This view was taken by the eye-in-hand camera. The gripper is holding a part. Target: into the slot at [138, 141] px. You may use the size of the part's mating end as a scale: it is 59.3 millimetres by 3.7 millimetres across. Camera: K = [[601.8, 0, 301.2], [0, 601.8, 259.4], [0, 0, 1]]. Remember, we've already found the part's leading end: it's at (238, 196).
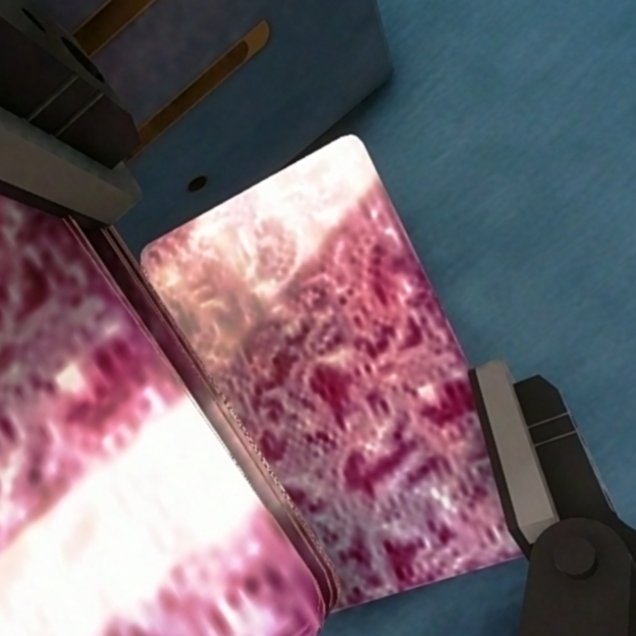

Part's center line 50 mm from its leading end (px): (331, 412)
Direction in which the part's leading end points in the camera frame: [-0.40, -0.91, 0.13]
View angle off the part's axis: 75°
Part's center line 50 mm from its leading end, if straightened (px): (380, 384)
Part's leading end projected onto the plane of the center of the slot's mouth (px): (191, 133)

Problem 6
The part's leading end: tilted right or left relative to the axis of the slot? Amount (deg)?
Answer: Right, 13°

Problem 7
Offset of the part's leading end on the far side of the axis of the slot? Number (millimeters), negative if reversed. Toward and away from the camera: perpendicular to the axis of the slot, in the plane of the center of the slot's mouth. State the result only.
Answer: 8.9

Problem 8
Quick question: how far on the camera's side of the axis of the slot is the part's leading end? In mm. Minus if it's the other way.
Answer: -8.9

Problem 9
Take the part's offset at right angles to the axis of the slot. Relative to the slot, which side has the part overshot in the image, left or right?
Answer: Right

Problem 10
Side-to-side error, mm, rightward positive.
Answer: 10.2 mm

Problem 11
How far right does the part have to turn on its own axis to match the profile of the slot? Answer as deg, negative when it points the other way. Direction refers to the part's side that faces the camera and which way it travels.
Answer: 9

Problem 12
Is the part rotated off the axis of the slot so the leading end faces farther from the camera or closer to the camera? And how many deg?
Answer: Closer, 12°
